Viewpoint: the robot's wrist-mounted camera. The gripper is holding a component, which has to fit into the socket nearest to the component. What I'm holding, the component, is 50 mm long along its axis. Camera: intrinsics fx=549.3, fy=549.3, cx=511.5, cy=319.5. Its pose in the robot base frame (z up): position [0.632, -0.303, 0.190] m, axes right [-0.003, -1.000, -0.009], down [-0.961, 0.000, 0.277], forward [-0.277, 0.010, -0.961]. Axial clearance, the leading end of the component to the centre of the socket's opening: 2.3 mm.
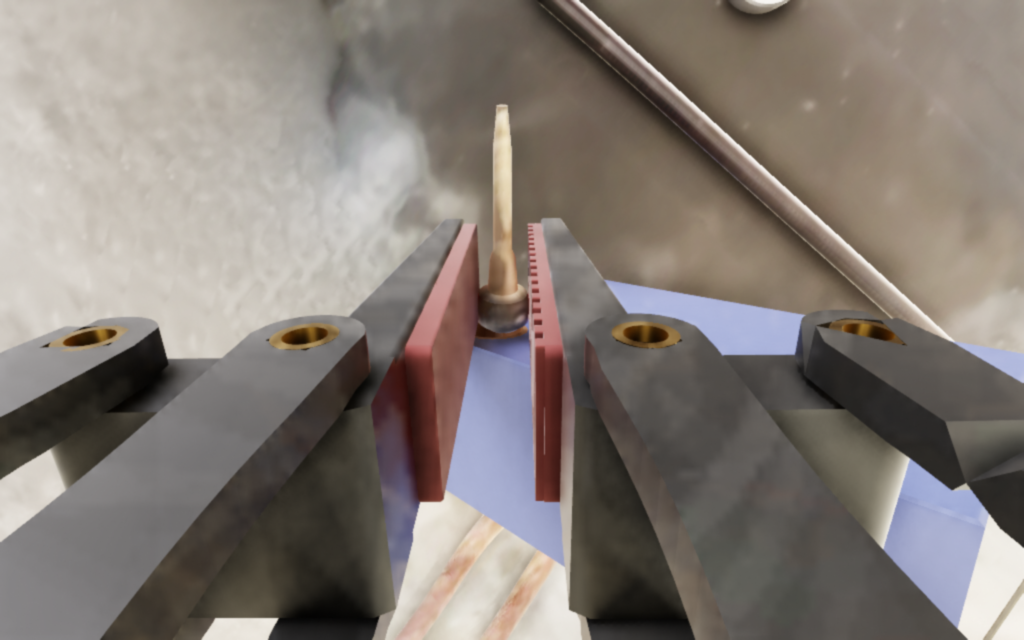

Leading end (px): [503, 325]
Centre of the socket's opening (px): [493, 329]
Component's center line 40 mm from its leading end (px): [502, 156]
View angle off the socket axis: 73 degrees
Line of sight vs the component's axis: 56 degrees
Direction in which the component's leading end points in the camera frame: [-0.01, 0.84, 0.55]
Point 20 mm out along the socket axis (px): [492, 248]
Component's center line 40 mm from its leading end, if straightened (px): [501, 148]
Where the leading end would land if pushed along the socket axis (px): [503, 334]
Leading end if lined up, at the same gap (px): [493, 320]
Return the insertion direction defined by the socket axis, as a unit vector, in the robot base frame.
[-1.00, 0.00, 0.00]
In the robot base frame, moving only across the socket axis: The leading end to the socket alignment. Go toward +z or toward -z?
-z
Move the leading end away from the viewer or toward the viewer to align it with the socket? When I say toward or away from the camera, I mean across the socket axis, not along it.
Away
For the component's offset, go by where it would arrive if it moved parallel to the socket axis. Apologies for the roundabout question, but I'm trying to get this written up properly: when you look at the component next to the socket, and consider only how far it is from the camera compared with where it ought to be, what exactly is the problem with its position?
It's too close to the camera
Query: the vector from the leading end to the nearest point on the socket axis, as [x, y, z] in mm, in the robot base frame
[0.0, 2.4, -4.4]
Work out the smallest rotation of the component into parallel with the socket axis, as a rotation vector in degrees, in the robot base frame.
[0, 17, 1]
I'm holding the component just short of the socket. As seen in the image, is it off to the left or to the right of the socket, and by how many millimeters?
To the right, 2 mm
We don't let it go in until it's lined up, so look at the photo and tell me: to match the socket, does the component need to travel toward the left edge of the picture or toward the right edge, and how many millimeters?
Toward the left edge, 2 mm
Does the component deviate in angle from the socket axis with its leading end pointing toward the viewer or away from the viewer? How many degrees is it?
Away, 17 degrees
